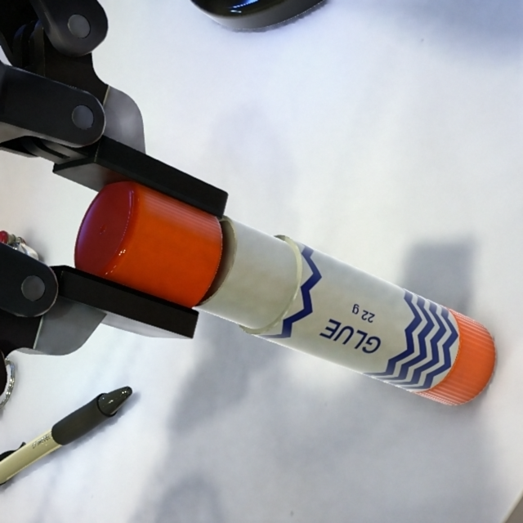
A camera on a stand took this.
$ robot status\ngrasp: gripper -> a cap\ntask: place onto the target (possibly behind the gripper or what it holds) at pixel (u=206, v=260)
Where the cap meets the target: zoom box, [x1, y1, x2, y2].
[50, 180, 280, 410]
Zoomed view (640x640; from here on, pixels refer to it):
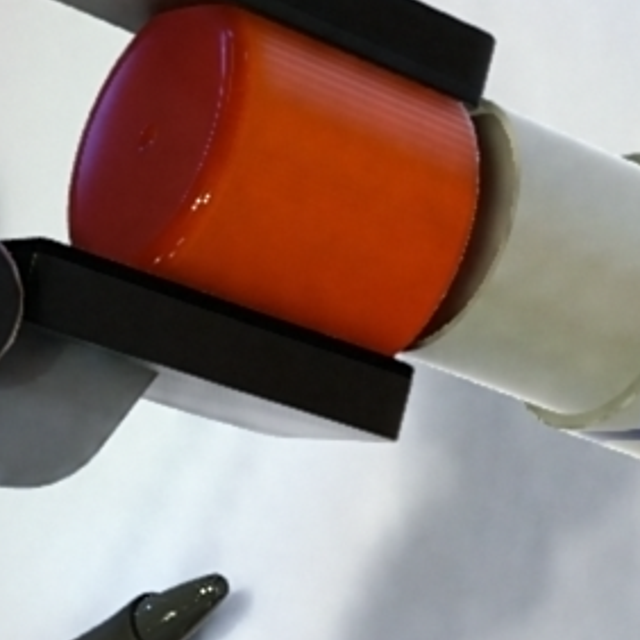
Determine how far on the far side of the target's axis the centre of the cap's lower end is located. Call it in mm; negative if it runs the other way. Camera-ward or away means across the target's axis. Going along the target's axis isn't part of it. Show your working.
Leading end at (383, 231), target at (433, 223)
Gap along the axis ≈ 2.1 mm
Pushed straight on, it lands at (402, 238)
Its miss has a component of 23.2 px away from the camera
Scale that way ≈ 6.11 px/mm
Offset = 23.2 / 6.11 = 3.8 mm
Answer: 3.8
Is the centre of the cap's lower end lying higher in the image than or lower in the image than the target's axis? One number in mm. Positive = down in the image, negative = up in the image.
2.3
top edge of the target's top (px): (484, 96)
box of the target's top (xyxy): [352, 96, 521, 352]
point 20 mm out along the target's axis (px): (244, 146)
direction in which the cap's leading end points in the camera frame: [0.75, 0.32, 0.58]
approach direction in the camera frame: [0.75, 0.31, 0.58]
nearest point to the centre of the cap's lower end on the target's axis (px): (415, 215)
